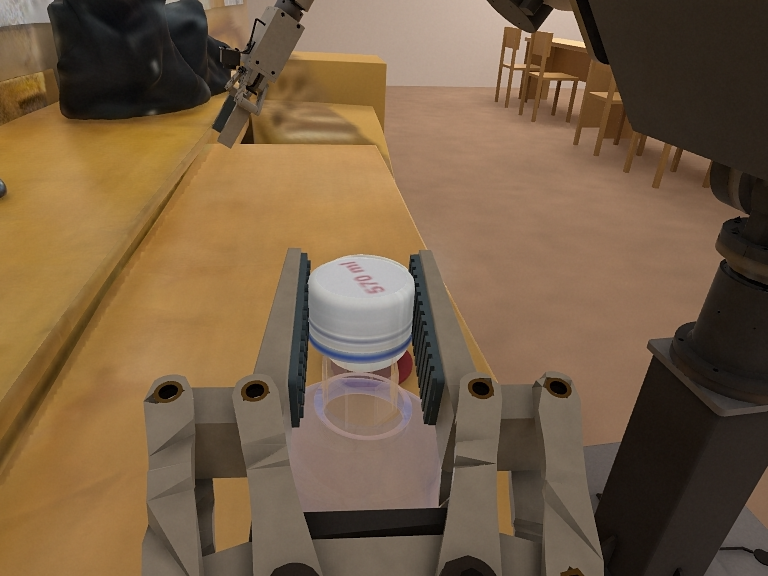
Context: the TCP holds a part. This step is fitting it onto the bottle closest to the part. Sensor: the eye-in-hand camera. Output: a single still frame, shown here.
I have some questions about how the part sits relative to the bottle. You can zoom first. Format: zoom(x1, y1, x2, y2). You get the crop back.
zoom(260, 250, 450, 440)
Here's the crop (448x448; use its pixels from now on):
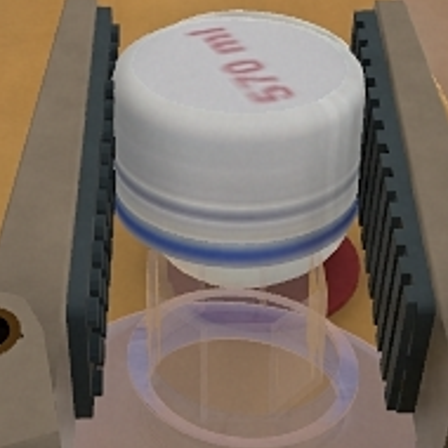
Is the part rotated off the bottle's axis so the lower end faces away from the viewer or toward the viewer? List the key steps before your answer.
If it were straight, the part would be seen about 55° from end-on
It's seen about 58° from end-on
Its back end leans 58 - 55 = 3° away from the viewer, so its lower end points toward the viewer
Answer: toward
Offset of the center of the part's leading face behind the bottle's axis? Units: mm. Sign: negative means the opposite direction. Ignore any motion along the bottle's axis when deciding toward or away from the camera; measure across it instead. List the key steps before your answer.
Lower end at (236, 198), bottle at (235, 271)
Gap along the axis ≈ 16.6 mm
Pushed straight on, it lands at (235, 292)
Its miss has a component of 21.3 px toward the viewer
Scale that way ≈ 4.3 px/mm
Offset = 21.3 / 4.3 = 5.0 mm
Answer: -5.0
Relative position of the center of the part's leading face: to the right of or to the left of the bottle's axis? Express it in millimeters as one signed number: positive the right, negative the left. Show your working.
Lower end at (236, 198), bottle at (235, 271)
Gap along the axis ≈ 16.6 mm
Pushed straight on, it lands at (235, 292)
Its miss has a component of 0.4 px to the right
Scale that way ≈ 6.79 px/mm
Offset = 0.4 / 6.79 = 0.1 mm
Answer: 0.1
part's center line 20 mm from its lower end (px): (240, 68)
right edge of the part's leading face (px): (358, 200)
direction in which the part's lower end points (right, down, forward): [-0.04, 0.89, 0.45]
